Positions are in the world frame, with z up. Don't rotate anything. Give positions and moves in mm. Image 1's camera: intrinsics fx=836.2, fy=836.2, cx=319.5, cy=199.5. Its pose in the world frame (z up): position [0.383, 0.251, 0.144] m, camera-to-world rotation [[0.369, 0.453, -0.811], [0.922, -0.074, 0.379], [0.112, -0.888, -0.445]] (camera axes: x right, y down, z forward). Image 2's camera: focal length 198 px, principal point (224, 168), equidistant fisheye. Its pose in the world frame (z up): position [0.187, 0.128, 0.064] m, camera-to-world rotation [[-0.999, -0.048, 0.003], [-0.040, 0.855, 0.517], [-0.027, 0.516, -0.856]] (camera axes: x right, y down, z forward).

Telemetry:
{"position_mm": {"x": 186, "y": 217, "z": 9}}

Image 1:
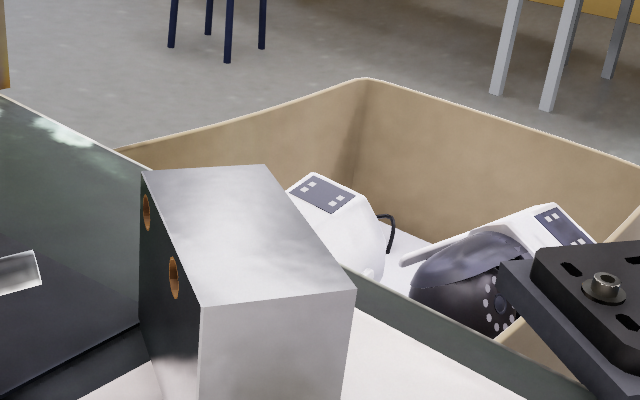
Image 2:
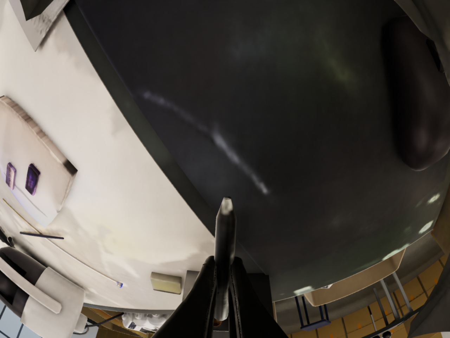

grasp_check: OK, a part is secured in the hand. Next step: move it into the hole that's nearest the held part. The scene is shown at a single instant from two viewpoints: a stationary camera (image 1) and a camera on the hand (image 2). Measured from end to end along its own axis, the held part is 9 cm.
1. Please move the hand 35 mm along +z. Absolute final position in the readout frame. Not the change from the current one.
{"x": 186, "y": 217, "z": 44}
